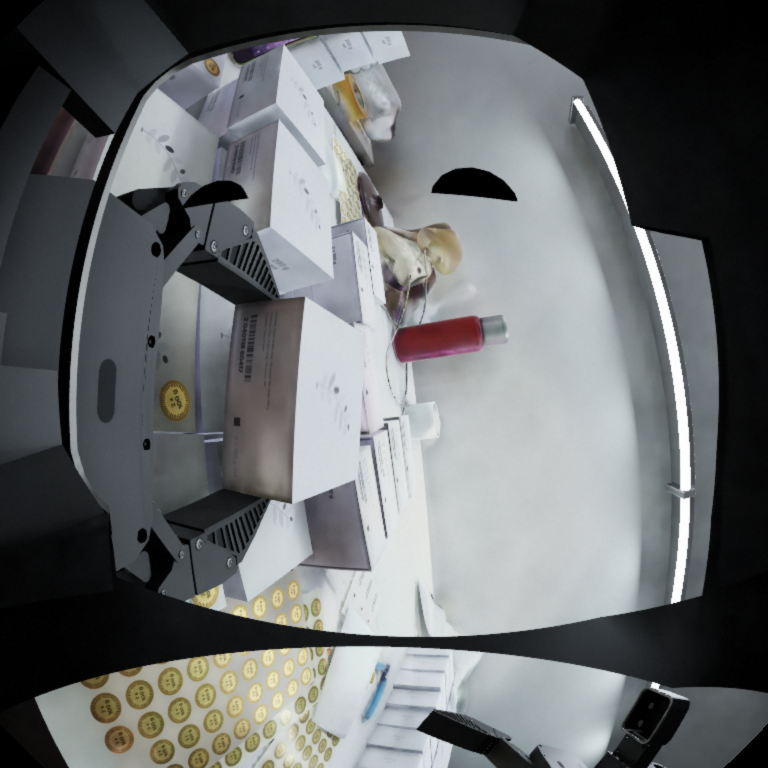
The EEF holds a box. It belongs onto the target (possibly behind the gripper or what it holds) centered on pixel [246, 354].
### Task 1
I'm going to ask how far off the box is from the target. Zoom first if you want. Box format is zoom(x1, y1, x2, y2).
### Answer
zoom(70, 190, 480, 600)
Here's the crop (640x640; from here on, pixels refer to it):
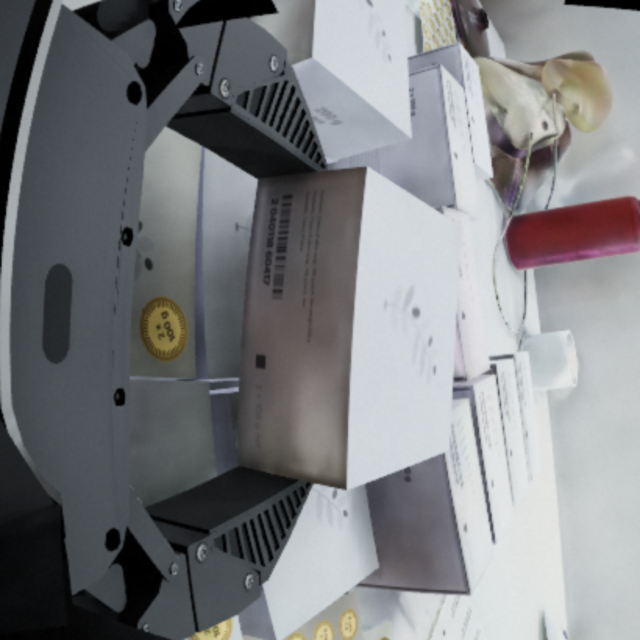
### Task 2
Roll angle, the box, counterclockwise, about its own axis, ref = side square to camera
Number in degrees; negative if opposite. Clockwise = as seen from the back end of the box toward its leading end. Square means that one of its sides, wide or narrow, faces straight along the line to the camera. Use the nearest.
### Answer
-1
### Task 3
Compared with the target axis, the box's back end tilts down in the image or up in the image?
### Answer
down
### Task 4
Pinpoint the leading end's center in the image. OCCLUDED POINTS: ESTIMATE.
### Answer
[313, 328]
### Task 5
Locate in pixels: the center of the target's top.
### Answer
[274, 256]
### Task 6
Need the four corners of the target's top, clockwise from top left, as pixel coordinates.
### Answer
[206, 114], [326, 172], [338, 372], [207, 380]
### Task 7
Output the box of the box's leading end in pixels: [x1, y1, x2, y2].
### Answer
[237, 178, 373, 465]
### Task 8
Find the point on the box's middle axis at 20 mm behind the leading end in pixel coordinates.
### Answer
[353, 330]
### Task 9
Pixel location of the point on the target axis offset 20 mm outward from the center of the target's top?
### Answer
[311, 247]
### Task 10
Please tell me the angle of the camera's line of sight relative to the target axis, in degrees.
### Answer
52
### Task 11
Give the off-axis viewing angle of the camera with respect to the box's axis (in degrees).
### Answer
54
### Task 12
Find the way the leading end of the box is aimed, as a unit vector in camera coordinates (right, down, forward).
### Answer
[-0.95, -0.02, 0.30]
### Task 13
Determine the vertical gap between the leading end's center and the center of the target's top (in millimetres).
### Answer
15.7
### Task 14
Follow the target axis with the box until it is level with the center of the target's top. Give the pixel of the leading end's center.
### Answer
[284, 332]
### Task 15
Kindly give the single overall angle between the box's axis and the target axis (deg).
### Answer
9
